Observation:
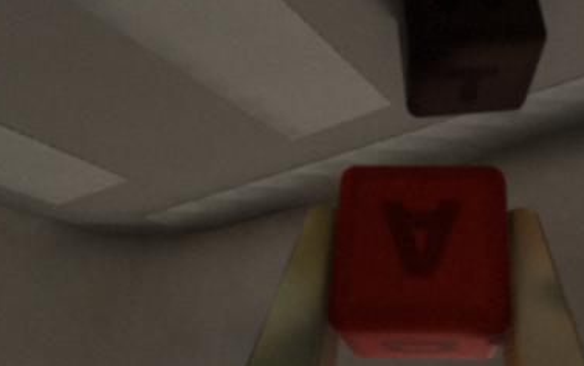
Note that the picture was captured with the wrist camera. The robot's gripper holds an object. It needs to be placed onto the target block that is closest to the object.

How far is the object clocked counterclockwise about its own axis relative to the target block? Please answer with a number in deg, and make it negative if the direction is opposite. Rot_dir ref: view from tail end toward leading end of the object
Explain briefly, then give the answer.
Across its leading end, its midline runs from [353, 194] to [496, 195]
Matched to the target block, that would run from [353, 192] to [495, 197]
So it's rolled about 4° counterclockwise
=> 4
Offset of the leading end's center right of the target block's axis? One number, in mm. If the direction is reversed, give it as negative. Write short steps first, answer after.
Leading end at [424, 195], target block at [473, 84]
Gap along the axis ≈ 31.7 mm
Pushed straight on, it lands at [411, 81]
Its miss has a component of 60.7 px left
Scale that way ≈ 3.88 px/mm
Offset = 60.7 / 3.88 = 15.6 mm
=> -15.6
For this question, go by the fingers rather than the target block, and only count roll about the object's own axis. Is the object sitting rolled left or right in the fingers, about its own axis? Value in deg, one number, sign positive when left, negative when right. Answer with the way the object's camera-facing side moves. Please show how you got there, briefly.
Across its leading end, its midline runs from [353, 194] to [496, 195]
Square in the fingers, that would run from [353, 194] to [496, 196]
So it's rolled about 1° left
=> 1
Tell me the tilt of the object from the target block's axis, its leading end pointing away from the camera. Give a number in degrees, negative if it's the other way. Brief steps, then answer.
If it were straight, the object would be seen about 67° from end-on
It's seen about 65° from end-on
Its tail end leans 67 - 65 = 2° toward the camera, so its leading end points away from the camera
=> 2
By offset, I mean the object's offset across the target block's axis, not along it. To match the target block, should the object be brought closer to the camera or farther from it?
Farther
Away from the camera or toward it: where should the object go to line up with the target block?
Away from it
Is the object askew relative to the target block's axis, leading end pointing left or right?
Right
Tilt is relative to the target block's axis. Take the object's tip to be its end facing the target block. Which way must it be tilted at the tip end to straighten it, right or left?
left
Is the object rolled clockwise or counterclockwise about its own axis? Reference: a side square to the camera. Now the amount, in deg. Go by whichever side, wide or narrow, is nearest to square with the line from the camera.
Counterclockwise, 2 degrees
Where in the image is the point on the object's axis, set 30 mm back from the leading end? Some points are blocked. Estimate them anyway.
[422, 326]
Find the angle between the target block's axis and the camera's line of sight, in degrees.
56 degrees
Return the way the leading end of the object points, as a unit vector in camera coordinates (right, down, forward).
[0.02, -0.90, 0.44]
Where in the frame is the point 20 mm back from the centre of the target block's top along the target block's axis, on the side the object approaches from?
[484, 152]
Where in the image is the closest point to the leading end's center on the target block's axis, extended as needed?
[492, 195]
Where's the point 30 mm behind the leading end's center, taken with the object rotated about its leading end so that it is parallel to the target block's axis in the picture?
[440, 326]
